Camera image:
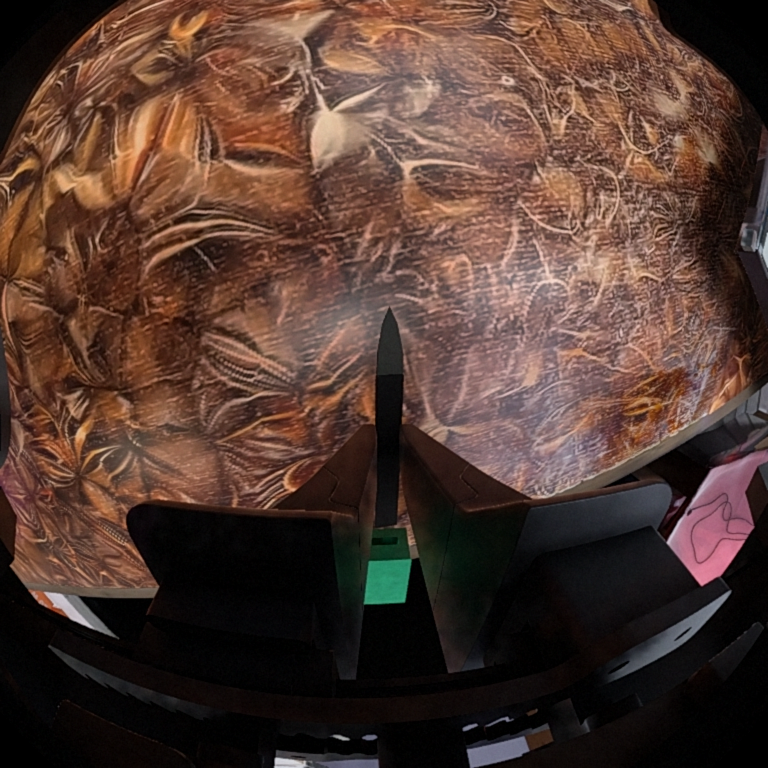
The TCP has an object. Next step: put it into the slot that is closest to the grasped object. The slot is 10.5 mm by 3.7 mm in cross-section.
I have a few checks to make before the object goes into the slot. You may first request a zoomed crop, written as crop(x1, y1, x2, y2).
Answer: crop(310, 470, 410, 570)
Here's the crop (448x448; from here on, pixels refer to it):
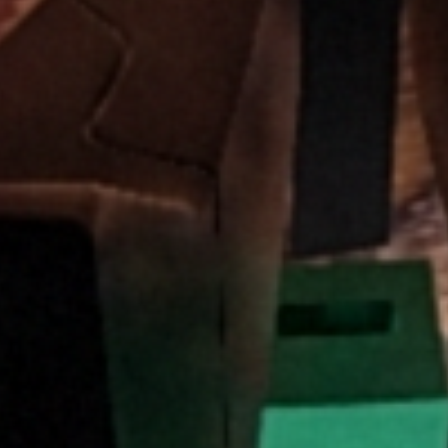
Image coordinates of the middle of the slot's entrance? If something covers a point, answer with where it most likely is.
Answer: (335, 319)
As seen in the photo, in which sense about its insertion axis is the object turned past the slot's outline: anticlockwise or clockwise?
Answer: anticlockwise
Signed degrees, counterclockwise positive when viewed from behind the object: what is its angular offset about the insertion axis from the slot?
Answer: +8.5
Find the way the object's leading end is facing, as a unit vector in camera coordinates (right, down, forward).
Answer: [-0.02, 0.93, 0.36]
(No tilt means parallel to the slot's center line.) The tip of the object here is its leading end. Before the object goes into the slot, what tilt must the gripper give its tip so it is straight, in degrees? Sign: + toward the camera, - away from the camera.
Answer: -8.3°
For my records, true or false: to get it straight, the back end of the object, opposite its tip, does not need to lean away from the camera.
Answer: True
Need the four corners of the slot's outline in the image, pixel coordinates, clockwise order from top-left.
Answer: (273, 304), (394, 299), (398, 333), (275, 338)
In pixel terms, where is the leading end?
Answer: (340, 250)
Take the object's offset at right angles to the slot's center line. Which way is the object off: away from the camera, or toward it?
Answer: away
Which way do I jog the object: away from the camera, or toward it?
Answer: toward
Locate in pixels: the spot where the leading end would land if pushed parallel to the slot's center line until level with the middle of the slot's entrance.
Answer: (338, 295)
